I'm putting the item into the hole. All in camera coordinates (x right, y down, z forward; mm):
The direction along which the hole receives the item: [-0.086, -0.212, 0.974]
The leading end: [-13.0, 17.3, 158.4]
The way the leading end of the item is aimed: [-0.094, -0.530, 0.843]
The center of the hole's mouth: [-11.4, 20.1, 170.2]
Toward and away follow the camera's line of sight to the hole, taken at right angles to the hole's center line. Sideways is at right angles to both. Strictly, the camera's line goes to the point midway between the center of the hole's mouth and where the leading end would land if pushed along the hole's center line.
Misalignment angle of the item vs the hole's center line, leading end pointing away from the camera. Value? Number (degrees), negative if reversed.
-20

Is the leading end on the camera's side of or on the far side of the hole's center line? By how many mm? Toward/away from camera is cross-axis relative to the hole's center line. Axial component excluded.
5.3 mm to the camera's side

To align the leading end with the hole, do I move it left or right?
right
